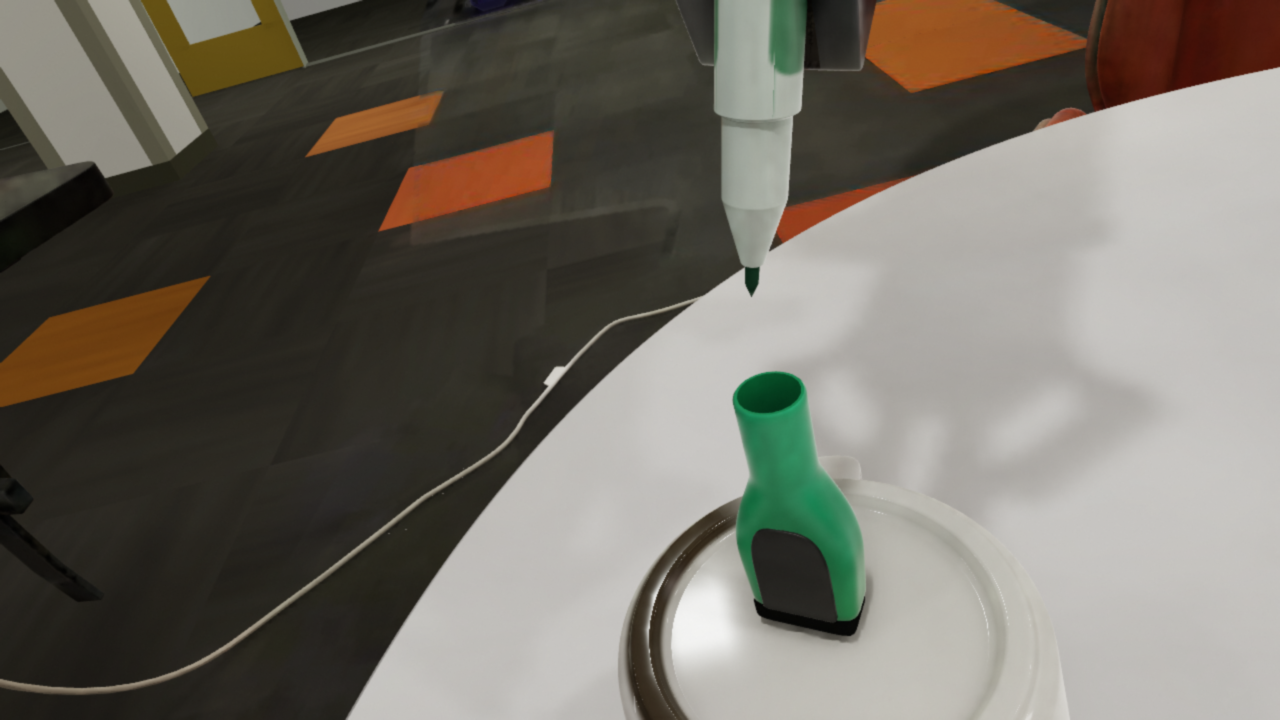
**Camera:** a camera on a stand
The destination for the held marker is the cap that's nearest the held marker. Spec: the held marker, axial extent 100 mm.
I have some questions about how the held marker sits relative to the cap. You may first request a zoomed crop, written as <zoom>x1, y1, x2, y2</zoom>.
<zoom>550, 70, 920, 440</zoom>
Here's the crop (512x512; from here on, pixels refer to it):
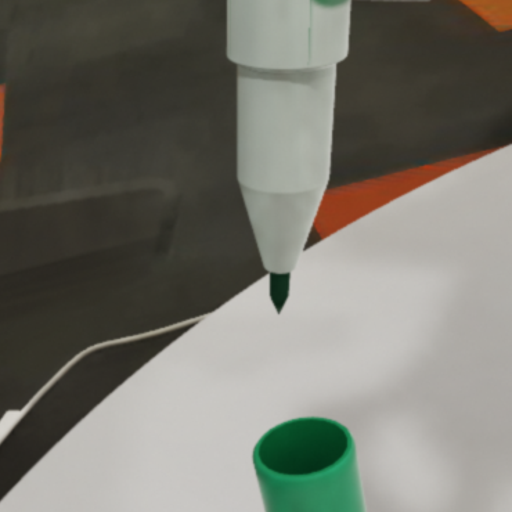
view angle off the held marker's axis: 63 degrees

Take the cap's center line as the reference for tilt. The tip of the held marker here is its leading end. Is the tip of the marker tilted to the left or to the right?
The tip is tilted to the left.

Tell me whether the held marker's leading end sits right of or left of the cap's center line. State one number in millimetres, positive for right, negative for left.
0
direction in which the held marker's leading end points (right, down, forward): [0.04, 0.86, 0.51]

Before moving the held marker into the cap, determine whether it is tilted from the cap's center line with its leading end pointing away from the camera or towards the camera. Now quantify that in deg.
towards, 3 degrees
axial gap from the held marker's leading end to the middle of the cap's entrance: 16 mm
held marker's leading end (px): [278, 314]
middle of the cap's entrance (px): [302, 446]
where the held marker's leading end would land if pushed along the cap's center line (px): [304, 443]
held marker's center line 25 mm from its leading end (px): [286, 54]
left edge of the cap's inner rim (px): [258, 454]
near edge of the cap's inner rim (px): [308, 474]
